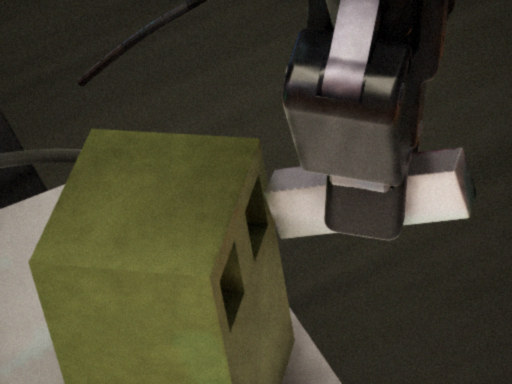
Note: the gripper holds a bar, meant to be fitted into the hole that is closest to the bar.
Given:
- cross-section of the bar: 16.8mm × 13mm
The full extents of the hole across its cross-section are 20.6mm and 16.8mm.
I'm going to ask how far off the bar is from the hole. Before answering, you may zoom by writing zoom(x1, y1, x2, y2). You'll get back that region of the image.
zoom(200, 40, 500, 340)
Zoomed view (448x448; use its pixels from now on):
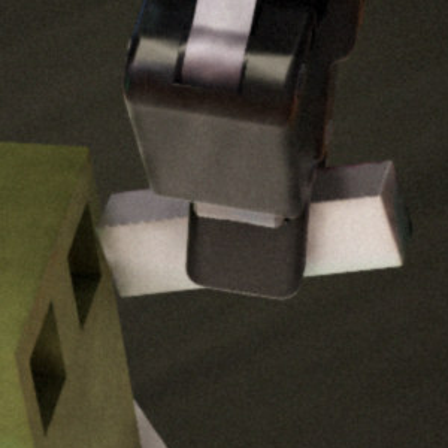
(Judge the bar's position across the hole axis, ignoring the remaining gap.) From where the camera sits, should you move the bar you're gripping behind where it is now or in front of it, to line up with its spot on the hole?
In front
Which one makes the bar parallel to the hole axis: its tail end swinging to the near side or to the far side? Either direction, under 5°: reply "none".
far side
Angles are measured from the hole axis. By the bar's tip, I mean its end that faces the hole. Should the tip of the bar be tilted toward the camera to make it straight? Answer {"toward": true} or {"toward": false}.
{"toward": true}
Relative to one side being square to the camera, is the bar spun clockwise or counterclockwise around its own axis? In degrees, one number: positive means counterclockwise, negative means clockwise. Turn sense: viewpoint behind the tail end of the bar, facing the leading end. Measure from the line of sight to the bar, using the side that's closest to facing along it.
31
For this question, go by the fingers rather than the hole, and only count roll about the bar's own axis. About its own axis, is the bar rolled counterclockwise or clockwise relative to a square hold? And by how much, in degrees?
8° clockwise
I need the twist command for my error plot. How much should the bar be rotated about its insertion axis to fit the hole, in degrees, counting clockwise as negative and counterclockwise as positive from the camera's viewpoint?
8°
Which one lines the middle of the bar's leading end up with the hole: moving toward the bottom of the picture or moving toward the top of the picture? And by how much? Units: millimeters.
4.4 mm down
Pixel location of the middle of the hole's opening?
(84, 266)
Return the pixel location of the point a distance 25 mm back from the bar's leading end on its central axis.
(232, 231)
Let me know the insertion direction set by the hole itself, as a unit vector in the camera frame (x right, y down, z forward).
[-0.96, -0.06, 0.27]
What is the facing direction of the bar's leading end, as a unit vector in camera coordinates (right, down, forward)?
[-0.91, 0.11, 0.40]
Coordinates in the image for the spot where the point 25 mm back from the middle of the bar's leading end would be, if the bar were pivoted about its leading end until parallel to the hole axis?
(238, 254)
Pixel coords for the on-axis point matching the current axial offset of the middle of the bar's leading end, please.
(110, 268)
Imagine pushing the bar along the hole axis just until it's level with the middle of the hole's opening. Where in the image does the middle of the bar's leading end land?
(89, 244)
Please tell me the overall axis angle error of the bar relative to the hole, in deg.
13
